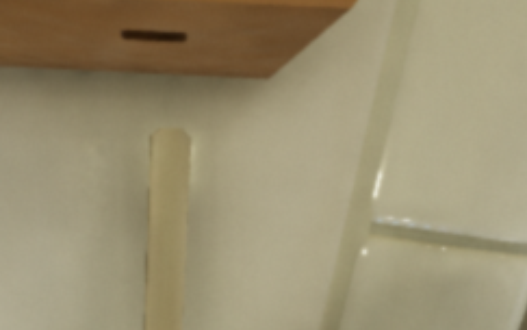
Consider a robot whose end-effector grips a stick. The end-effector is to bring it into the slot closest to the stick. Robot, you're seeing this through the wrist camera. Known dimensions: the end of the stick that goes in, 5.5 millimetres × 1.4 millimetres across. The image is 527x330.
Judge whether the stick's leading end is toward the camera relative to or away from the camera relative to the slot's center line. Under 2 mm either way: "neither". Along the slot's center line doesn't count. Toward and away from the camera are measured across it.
neither

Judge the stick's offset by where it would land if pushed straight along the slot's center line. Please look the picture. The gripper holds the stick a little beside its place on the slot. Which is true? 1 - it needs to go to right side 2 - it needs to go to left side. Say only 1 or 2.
2

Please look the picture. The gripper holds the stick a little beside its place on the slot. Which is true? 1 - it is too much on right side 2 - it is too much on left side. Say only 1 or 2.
1

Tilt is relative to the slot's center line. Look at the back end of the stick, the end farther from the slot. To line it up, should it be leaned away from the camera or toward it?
Away

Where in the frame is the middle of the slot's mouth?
(154, 36)

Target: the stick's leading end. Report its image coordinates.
(171, 128)

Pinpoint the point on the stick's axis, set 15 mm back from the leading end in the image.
(165, 244)

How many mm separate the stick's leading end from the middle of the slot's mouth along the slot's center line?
11 mm

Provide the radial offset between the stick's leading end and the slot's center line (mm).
3
